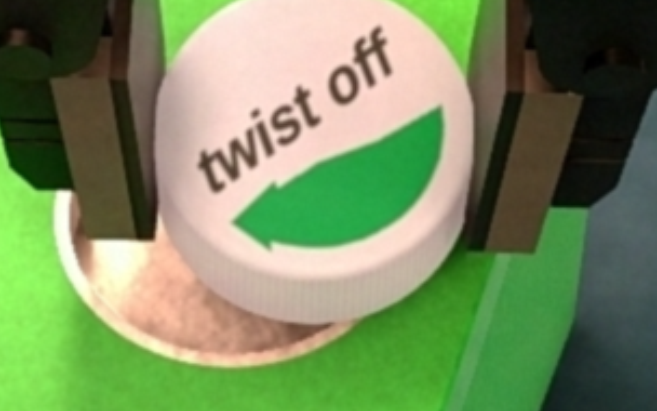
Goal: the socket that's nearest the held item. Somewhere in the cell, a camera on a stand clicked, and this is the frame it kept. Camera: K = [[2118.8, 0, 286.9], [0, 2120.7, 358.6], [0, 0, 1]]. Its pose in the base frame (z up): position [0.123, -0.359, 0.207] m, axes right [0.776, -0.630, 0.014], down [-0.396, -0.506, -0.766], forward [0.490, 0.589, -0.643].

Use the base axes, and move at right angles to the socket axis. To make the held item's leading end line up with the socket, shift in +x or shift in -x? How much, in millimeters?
-x, 7 mm

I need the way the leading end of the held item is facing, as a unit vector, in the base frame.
[0.35, 0.42, -0.84]

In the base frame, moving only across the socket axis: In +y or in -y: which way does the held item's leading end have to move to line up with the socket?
+y

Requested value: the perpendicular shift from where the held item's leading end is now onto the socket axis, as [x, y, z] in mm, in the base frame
[-7.5, 4.0, -0.6]

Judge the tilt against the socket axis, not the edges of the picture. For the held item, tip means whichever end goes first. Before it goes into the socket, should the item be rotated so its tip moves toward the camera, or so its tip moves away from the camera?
It should be rotated so its tip moves toward the camera.

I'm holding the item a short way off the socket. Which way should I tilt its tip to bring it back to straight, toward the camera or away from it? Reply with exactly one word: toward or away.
toward

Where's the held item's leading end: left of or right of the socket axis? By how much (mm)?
right, 8 mm

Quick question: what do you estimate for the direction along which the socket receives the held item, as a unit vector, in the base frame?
[0.22, 0.28, -0.93]

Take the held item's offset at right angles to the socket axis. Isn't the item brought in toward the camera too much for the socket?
No

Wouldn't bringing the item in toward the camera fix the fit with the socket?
Yes
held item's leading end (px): [312, 173]
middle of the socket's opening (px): [232, 211]
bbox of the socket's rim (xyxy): [68, 78, 395, 354]
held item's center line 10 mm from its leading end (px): [314, 135]
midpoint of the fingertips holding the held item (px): [313, 133]
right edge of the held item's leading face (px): [471, 175]
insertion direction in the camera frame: [-0.02, 0.48, 0.87]
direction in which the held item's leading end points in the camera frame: [0.00, 0.29, 0.96]
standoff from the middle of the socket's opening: 5 mm
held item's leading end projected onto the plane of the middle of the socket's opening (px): [311, 199]
